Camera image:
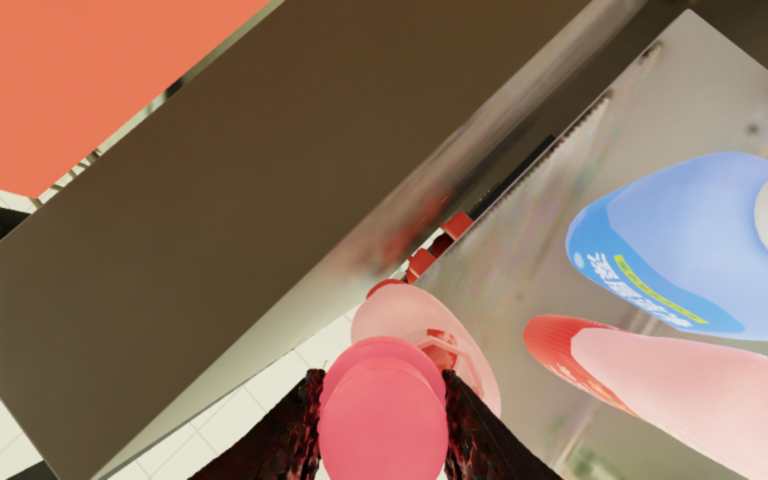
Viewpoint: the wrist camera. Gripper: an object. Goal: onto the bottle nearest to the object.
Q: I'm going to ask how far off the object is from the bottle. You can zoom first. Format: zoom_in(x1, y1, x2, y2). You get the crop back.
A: zoom_in(270, 190, 560, 480)
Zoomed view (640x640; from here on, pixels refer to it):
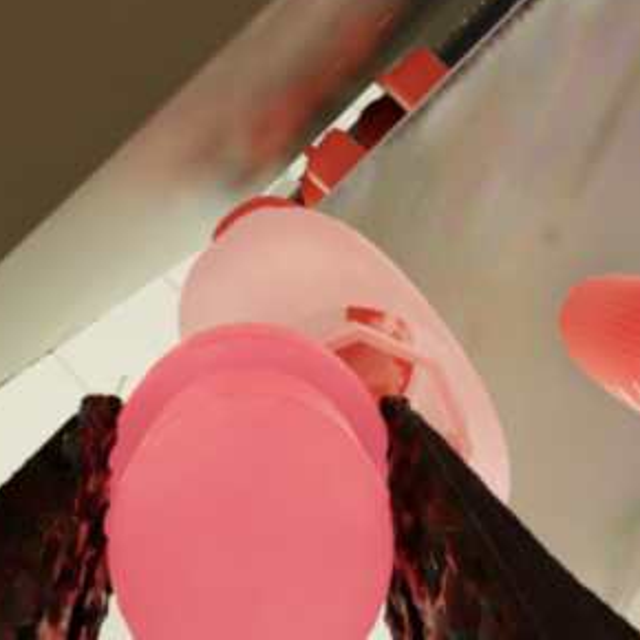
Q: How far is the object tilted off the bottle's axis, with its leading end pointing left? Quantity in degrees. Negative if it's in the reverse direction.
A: +2
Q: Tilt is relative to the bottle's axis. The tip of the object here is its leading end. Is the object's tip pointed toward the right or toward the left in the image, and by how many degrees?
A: Toward the left, 2°
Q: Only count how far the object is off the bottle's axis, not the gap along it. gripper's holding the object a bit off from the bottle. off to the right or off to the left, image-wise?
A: to the left
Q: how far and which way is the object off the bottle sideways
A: 15.1 mm left
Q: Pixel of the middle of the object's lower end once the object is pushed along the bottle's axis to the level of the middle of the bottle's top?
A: [250, 457]
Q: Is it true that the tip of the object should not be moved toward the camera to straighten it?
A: No
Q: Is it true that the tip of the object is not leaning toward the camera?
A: Yes
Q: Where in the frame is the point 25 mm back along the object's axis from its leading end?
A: [250, 537]
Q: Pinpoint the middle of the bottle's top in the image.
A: [360, 444]
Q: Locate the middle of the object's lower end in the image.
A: [249, 464]
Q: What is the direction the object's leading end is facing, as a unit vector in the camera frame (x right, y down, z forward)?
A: [-0.01, 0.20, 0.98]
